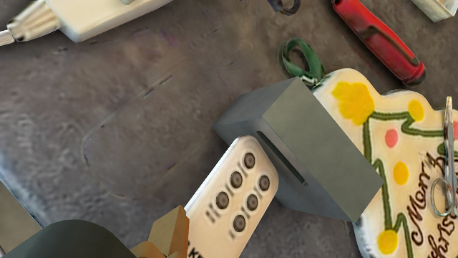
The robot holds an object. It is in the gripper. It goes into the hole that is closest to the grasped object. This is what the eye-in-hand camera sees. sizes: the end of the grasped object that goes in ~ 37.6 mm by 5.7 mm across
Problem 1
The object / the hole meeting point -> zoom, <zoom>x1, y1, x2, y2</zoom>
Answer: <zoom>140, 58, 340, 258</zoom>
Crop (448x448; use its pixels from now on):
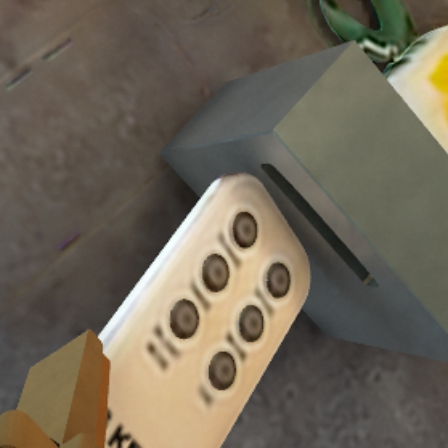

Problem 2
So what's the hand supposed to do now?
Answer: Swing the object's rear end 6 degrees left and 16 degrees farther from the camera, pivoting on its leading end. Roll it 13 degrees counterclockwise, as seen from its rear end. Shift the object 8.8 mm right and 8.9 mm closer to the camera. Then slide it straight in.
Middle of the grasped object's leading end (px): [277, 216]
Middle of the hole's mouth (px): [321, 226]
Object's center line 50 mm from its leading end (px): [164, 387]
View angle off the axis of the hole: 69 degrees
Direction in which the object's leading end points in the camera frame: [0.50, -0.64, 0.58]
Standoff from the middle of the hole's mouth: 1.7 mm
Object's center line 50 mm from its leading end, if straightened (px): [132, 383]
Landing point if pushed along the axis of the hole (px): [282, 211]
